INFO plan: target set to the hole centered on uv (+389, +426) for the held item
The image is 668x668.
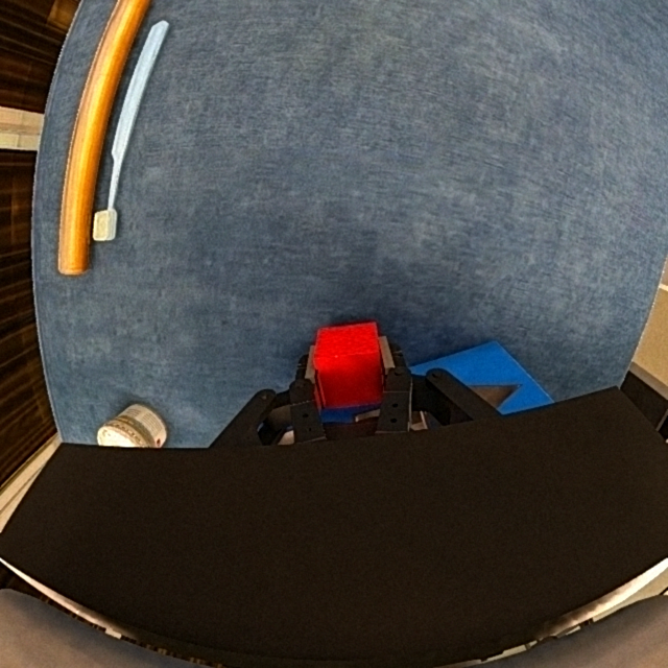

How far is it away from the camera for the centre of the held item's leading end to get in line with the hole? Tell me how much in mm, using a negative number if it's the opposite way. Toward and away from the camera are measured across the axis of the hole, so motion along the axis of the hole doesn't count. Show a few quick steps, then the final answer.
Leading end at [354, 388], hole at [389, 426]
Gap along the axis ≈ 16.7 mm
Pushed straight in, it lands at [361, 409]
Its miss has a component of 24.9 px farther from the camera
Scale that way ≈ 0.94 px/mm
Offset = 24.9 / 0.94 = 26.5 mm
Answer: -26.5
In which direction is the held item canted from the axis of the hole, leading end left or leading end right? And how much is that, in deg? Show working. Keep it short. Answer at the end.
Leading end at [354, 388]
30 mm back along its center line: [347, 346]
If it were straight, that would be at [338, 345]
The difference has a component of 8.1 px right
At about 1.74 px/mm, that's 8.1 / 1.74 = 4.7 mm
Its back end leans asin(4.7 / 30) = 9° that way, so its leading end points left
Answer: 9° left
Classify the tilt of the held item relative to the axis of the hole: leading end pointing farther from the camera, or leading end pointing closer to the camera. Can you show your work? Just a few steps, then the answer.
Leading end at [354, 388]
30 mm back along its center line: [347, 346]
If it were straight, that would be at [338, 345]
The difference has a component of 2.6 px closer to the camera
At about 0.64 px/mm, that's 2.6 / 0.64 = 4.1 mm
Its back end leans asin(4.1 / 30) = 8° that way, so its leading end points farther from the camera
Answer: Farther
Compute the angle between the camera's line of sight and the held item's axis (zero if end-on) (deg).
53
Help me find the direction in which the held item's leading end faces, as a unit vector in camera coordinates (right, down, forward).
[0.16, 0.88, 0.45]
